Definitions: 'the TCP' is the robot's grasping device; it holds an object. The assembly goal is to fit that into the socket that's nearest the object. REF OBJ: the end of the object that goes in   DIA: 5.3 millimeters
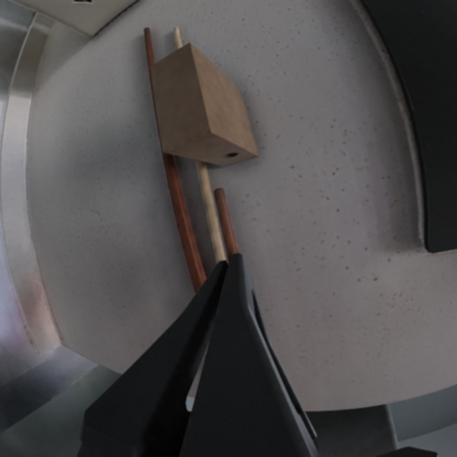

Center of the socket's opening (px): [230, 155]
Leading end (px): [217, 188]
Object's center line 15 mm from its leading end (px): [225, 223]
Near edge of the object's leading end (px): [217, 188]
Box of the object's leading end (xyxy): [212, 187, 223, 190]
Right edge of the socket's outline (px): [238, 153]
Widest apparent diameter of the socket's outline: 17 px
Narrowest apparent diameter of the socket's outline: 4 px
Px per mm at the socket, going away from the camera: 0.6
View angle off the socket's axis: 75.1°
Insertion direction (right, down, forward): [-0.22, -0.97, -0.06]
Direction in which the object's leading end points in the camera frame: [-0.22, -0.97, -0.05]
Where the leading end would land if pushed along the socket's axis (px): [211, 160]
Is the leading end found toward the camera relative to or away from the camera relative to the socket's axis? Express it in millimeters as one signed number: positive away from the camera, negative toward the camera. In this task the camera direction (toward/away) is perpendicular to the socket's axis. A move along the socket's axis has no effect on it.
+2
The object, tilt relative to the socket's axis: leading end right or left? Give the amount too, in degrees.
Left, 0.1°
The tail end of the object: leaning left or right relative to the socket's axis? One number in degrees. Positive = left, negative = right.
-0.1
